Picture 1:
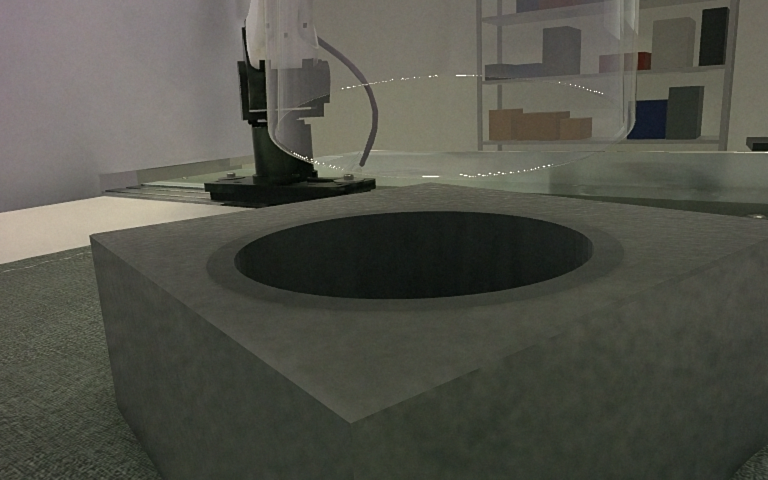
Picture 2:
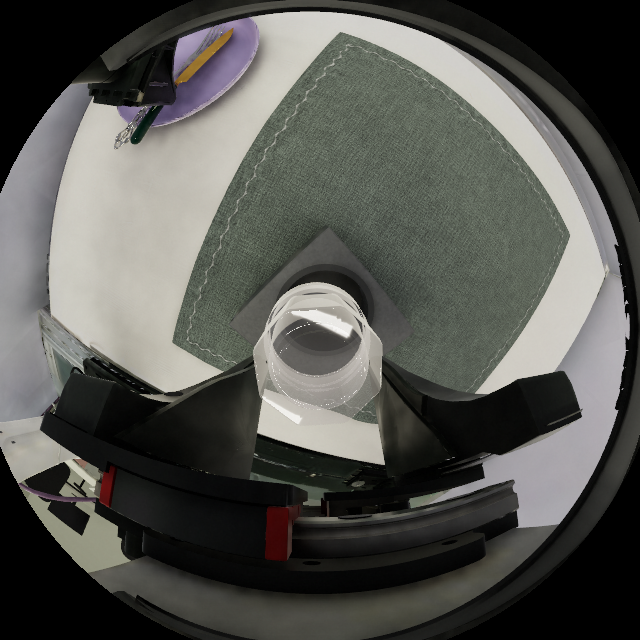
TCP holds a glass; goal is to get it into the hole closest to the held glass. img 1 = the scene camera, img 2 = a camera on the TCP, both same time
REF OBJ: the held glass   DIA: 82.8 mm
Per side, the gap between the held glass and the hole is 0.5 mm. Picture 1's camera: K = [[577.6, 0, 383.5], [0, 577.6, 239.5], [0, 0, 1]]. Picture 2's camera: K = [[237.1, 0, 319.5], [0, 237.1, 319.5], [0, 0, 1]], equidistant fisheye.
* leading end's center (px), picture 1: (445, 114)
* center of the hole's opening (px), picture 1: (411, 242)
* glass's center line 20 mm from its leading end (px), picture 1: (445, 25)
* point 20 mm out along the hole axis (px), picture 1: (408, 160)
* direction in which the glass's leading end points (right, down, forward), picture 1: [0.05, 0.88, 0.46]
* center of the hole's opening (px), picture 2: (325, 313)
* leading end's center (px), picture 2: (316, 331)
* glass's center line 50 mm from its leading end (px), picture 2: (317, 348)
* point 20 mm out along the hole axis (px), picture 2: (326, 322)
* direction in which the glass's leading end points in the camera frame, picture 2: [-0.03, -0.17, 0.99]
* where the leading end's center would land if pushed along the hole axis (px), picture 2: (315, 317)
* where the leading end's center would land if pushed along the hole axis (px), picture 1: (448, 238)
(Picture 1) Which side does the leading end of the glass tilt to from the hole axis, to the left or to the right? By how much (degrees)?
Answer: 0°
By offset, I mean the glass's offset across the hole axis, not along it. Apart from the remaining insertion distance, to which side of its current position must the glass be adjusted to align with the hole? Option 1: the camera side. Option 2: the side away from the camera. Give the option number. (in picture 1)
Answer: 1
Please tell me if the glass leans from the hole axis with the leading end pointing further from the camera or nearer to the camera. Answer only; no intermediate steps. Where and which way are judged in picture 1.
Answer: further
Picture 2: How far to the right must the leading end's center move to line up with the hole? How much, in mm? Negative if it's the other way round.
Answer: +9.4
